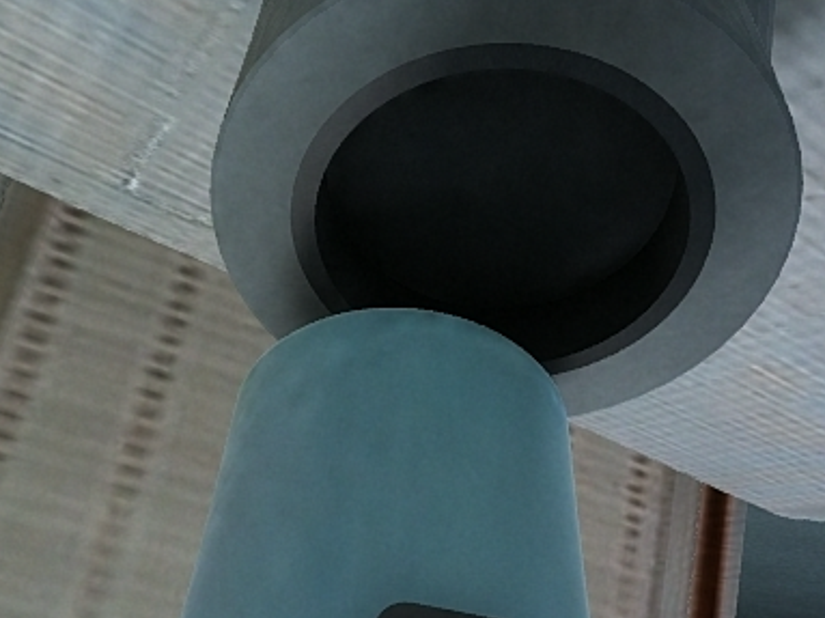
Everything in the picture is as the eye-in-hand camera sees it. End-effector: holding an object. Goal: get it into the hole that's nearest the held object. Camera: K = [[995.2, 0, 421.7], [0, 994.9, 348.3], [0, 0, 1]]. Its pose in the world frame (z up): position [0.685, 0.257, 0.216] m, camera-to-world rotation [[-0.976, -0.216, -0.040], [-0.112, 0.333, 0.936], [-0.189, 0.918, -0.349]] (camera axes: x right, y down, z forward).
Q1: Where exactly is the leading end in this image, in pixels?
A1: (401, 421)

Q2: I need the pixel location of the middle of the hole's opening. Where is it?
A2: (499, 236)

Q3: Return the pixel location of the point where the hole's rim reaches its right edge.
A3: (686, 244)

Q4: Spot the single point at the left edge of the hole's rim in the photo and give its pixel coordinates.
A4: (314, 229)

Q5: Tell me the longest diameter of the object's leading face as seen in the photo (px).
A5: 319 px

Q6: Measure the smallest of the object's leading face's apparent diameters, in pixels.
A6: 213 px

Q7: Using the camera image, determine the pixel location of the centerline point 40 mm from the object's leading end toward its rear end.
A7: (390, 588)

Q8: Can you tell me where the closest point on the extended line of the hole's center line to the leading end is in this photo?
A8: (500, 308)

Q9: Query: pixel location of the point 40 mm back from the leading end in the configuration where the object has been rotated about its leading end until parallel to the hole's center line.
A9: (387, 589)

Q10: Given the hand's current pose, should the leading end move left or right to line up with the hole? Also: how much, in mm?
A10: right, 18 mm

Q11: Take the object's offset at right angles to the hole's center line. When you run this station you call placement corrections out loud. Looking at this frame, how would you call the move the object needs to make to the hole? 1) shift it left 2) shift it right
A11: 2

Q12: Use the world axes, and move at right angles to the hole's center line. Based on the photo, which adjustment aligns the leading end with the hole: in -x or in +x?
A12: -x

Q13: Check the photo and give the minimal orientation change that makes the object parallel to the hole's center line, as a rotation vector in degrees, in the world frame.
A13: [-1, 1, 0]

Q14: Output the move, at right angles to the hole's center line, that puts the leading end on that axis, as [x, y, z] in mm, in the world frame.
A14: [-12.4, -32.0, -15.9]

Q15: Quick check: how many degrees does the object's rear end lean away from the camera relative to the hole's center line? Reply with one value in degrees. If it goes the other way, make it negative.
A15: -1

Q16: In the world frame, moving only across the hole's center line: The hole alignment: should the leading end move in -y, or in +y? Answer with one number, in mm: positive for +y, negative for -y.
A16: -32

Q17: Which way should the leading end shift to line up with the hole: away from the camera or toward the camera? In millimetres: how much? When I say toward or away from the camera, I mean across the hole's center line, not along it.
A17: toward, 33 mm

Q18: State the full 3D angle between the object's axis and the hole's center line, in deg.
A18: 1°
